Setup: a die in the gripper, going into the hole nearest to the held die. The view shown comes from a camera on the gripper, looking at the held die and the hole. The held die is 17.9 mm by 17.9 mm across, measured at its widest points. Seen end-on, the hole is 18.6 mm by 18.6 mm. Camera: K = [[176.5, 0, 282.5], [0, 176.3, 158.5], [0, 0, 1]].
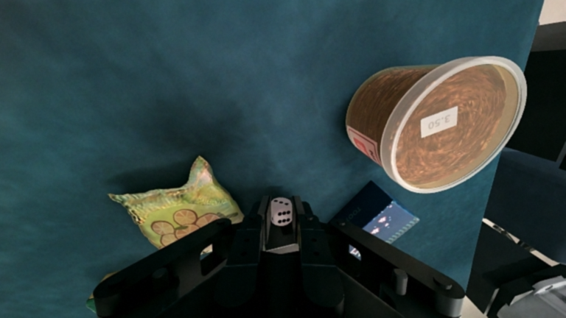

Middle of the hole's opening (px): (290, 225)
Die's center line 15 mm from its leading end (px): (281, 205)
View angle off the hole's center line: 43 degrees
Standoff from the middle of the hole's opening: 2.9 mm
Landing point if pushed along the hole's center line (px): (280, 222)

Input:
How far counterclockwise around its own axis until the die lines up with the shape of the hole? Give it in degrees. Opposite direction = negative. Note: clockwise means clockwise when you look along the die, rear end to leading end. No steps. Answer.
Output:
-2

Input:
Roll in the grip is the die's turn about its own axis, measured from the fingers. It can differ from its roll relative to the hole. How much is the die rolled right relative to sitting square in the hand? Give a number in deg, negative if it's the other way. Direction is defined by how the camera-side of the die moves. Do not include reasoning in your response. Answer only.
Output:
18

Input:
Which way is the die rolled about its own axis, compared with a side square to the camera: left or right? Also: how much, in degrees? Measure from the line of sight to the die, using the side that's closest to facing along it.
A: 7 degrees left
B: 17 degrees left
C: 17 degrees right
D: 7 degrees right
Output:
C

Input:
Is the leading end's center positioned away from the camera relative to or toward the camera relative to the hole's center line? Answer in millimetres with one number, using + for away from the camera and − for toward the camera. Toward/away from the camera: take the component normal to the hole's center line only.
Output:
3.3

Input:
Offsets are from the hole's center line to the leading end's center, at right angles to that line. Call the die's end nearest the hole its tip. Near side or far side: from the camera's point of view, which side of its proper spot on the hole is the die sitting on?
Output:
Far side
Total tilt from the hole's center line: 9 degrees
